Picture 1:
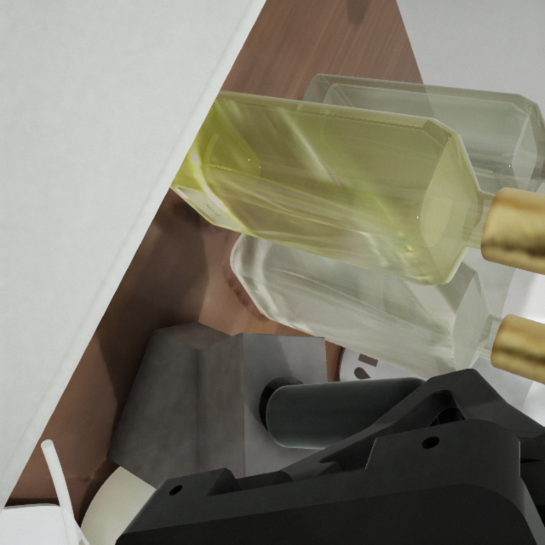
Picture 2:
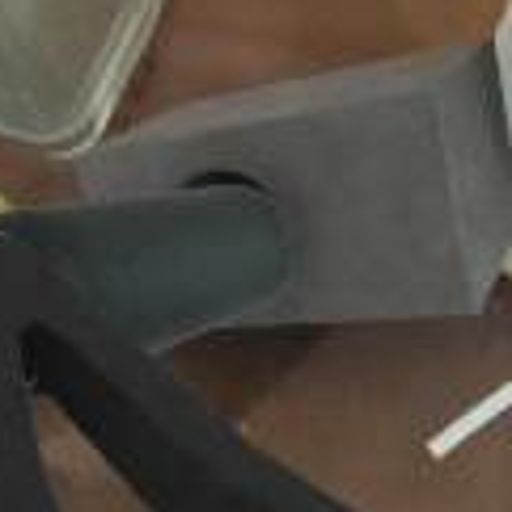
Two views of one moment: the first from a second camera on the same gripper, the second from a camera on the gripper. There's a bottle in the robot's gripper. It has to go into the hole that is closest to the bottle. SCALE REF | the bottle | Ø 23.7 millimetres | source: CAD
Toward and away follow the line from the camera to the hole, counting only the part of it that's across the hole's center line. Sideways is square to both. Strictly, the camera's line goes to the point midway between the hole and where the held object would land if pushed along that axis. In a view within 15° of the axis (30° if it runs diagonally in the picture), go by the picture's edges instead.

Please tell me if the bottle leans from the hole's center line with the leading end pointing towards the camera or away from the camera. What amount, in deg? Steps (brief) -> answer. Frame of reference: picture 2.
Leading end at (237, 248)
30 mm back along its center line: (155, 270)
If it were straight, that would be at (157, 315)
The difference has a component of 23.3 px towards the camera
At about 5.01 px/mm, that's 23.3 / 5.01 = 4.7 mm
Its rear end leans asin(4.7 / 30) = 9° that way, so its leading end points away from the camera
So: away, 9°

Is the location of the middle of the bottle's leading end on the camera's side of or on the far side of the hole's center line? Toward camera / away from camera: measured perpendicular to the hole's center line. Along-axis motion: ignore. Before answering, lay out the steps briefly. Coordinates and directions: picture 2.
Picture 2: leading end at (237, 248), hole at (224, 234)
Picture 1: leading end at (285, 416), hole at (287, 408)
Let g be the gap along the axis, d the offset away from picture 2's camera, and s the offset downward in picture 2
s ≈ 3.5 mm
In picture 2 it looks -0.2 mm out along the axis: 0.54 g + 0.84 d - 0.02 s = -0.2
In picture 1 it looks -1.0 mm out along the axis: 0.48 g - 0.34 d - 0.81 s = -1.0
Solving: g = 2.6 mm, d = -1.8 mm
So: camera's side

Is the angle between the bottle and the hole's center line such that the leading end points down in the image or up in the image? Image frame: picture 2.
down
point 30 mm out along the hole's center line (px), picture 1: (327, 402)
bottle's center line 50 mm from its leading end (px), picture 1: (387, 414)
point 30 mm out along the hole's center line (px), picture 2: (145, 297)
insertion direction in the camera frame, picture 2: [0.47, -0.38, 0.79]
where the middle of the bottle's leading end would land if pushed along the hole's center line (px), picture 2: (243, 243)
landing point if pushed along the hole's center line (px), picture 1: (282, 416)

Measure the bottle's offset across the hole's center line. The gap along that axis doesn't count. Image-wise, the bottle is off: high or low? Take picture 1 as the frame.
Low

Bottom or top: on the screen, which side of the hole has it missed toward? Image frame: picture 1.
bottom

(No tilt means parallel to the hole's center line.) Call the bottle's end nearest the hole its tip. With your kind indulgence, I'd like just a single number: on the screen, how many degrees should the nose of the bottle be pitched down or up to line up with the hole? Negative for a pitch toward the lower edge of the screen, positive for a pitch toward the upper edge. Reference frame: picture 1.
-4°
